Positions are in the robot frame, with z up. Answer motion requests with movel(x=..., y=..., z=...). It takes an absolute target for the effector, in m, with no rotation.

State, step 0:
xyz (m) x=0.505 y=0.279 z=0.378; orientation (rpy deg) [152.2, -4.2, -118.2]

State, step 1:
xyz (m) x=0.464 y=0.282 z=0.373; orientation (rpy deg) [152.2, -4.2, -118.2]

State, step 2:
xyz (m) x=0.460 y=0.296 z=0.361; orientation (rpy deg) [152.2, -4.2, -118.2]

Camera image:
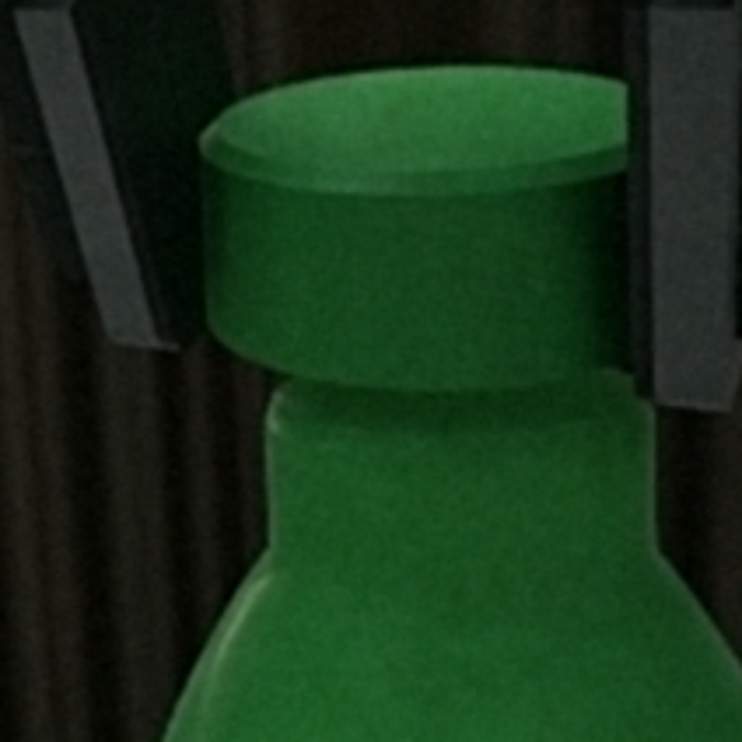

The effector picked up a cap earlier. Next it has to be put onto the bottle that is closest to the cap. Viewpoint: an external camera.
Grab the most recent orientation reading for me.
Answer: [152.2, -4.2, -118.2]
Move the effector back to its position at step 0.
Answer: movel(x=0.505, y=0.279, z=0.378)
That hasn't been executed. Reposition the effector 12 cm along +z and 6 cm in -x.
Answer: movel(x=0.400, y=0.296, z=0.481)
